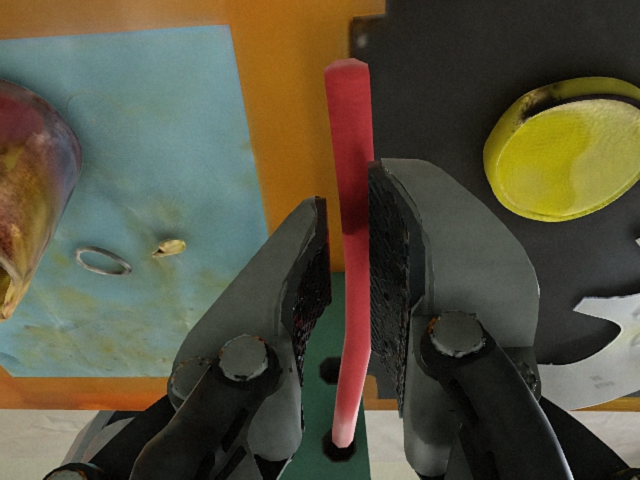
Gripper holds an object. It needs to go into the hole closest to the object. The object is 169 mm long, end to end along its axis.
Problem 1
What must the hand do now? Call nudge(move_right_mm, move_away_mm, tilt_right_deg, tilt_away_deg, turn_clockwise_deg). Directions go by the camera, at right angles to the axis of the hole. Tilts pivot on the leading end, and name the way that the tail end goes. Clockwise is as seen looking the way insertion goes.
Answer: nudge(-1.6, -0.1, -1, 0, 0)
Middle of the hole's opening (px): x=338, y=444
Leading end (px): x=342, y=436
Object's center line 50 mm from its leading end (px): x=342, y=378
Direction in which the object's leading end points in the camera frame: [0.03, 0.67, 0.74]
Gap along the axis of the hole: 7.9 mm
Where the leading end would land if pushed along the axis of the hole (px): x=342, y=444
